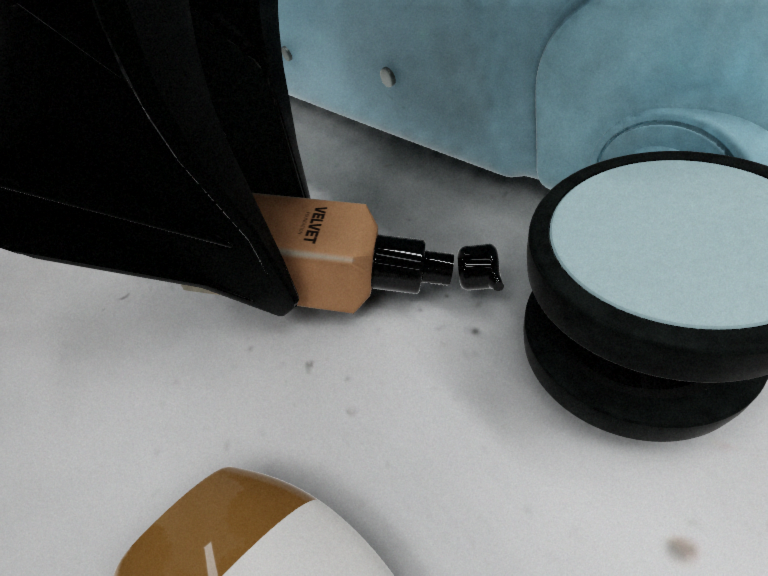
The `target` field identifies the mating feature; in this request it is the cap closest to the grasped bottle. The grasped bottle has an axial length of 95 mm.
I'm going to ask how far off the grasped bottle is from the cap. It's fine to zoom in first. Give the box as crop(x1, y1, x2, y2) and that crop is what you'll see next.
crop(330, 180, 480, 330)
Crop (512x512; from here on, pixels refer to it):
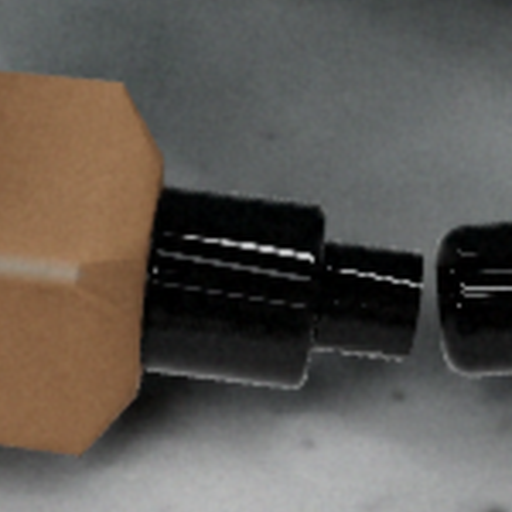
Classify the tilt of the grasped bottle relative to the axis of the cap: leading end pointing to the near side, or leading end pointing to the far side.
far side
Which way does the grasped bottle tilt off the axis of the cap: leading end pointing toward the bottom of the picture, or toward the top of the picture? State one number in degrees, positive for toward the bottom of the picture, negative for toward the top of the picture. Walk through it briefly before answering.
Leading end at (413, 306)
30 mm back along its center line: (121, 271)
If it were straight, that would be at (131, 330)
The difference has a component of 58.2 px toward the top of the picture
At about 9.52 px/mm, that's 58.2 / 9.52 = 6.1 mm
Its rear end leans asin(6.1 / 30) = 12° that way, so its leading end points toward the bottom of the picture
Answer: 12
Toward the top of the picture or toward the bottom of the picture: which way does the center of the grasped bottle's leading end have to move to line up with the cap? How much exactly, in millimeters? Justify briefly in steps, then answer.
Leading end at (413, 306), cap at (441, 302)
Gap along the axis ≈ 2.9 mm
Pushed straight in, it lands at (442, 303)
Its miss has a component of 1.3 px toward the bottom of the picture
Scale that way ≈ 9.98 px/mm
Offset = 1.3 / 9.98 = 0.1 mm
Answer: 0.1 mm up
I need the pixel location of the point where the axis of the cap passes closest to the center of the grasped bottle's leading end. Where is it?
(411, 305)
